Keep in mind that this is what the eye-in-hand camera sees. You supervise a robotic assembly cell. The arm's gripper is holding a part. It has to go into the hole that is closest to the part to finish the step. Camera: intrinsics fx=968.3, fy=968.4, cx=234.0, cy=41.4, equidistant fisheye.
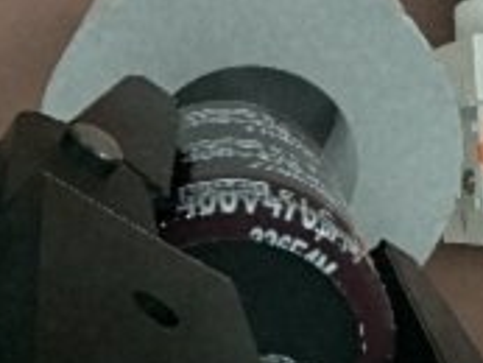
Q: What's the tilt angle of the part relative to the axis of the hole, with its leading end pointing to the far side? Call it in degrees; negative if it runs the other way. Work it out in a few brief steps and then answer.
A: If it were straight, the part would be seen about 26° from end-on
It's seen about 18° from end-on
Its tail end leans 26 - 18 = 8° to the near side, so its leading end points to the far side
=> 8
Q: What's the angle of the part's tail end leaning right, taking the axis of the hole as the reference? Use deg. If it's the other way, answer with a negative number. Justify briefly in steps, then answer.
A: Leading end at [225, 208]
20 mm back along its center line: [227, 260]
If it were straight, that would be at [224, 279]
The difference has a component of 4.0 px right
At about 8.28 px/mm, that's 4.0 / 8.28 = 0.5 mm
Its tail end leans asin(0.5 / 20) = 1° that way, so its leading end points left
=> 1
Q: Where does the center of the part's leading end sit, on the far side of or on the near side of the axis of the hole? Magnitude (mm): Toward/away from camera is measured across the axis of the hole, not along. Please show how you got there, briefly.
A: Leading end at [225, 208], hole at [249, 169]
Gap along the axis ≈ 15.1 mm
Pushed straight in, it lands at [225, 166]
Its miss has a component of 4.1 px to the near side
Scale that way ≈ 5.92 px/mm
Offset = 4.1 / 5.92 = 0.7 mm
=> 0.7 mm to the near side
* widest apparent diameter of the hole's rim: 218 px
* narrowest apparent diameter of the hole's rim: 198 px
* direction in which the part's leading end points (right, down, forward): [-0.02, -0.14, 0.99]
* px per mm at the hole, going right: 6.5
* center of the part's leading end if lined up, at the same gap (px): [251, 212]
